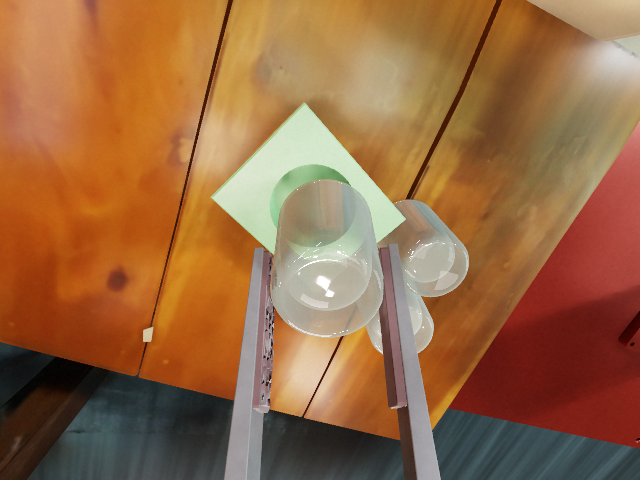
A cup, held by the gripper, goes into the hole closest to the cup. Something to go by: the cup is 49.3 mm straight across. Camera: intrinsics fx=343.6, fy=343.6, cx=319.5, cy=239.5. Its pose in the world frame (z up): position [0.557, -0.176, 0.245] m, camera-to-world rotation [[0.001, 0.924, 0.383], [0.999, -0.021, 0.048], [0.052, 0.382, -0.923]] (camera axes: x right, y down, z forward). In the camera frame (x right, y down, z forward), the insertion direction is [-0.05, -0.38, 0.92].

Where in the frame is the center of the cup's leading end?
(325, 224)
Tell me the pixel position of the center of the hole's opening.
(313, 207)
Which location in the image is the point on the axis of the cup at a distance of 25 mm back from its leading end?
(325, 245)
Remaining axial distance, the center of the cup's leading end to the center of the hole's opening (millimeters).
23.2 mm
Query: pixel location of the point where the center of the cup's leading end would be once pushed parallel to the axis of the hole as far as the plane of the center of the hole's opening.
(322, 210)
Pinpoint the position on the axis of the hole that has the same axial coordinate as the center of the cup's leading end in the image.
(314, 220)
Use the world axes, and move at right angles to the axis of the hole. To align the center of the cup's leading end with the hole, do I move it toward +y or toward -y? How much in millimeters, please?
5.4 mm -y
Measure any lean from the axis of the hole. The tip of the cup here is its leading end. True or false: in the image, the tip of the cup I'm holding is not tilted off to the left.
True
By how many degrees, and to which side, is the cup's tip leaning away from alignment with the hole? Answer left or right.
3 degrees, right
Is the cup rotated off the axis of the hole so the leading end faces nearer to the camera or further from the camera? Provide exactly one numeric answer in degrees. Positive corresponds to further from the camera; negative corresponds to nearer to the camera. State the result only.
-3
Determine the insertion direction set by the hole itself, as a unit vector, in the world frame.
[0.00, 0.00, -1.00]
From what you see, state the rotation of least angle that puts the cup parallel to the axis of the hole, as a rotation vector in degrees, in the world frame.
[-3, -3, 0]
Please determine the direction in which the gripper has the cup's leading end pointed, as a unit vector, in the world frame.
[-0.06, 0.05, -1.00]
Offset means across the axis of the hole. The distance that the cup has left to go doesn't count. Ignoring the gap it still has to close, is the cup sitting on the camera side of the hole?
No
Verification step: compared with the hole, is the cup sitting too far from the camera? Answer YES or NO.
YES
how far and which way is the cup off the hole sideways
5.1 mm right
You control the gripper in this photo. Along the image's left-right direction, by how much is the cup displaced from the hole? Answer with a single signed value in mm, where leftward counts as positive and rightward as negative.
-5.1 mm
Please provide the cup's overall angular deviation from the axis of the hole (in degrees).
4
